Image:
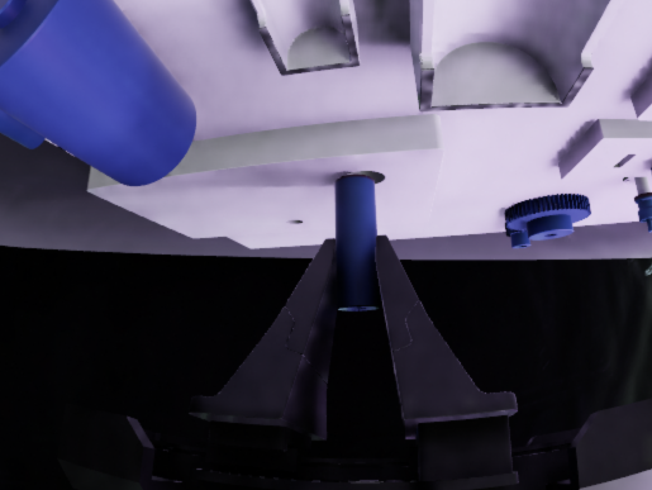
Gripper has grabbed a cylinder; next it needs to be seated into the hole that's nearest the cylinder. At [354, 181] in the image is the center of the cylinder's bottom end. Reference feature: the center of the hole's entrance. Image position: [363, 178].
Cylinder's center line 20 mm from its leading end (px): [356, 231]
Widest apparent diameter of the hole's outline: 42 px
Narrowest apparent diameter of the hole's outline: 15 px
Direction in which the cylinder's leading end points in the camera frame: [-0.03, -0.96, 0.29]
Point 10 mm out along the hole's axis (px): [365, 203]
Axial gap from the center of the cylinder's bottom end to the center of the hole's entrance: 1.9 mm
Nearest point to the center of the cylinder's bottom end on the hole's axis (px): [364, 183]

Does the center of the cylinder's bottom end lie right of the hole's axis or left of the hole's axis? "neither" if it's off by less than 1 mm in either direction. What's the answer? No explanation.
Left

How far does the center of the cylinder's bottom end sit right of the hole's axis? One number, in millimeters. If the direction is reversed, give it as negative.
-3.7

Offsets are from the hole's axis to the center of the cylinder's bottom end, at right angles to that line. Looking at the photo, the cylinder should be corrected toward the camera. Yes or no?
No
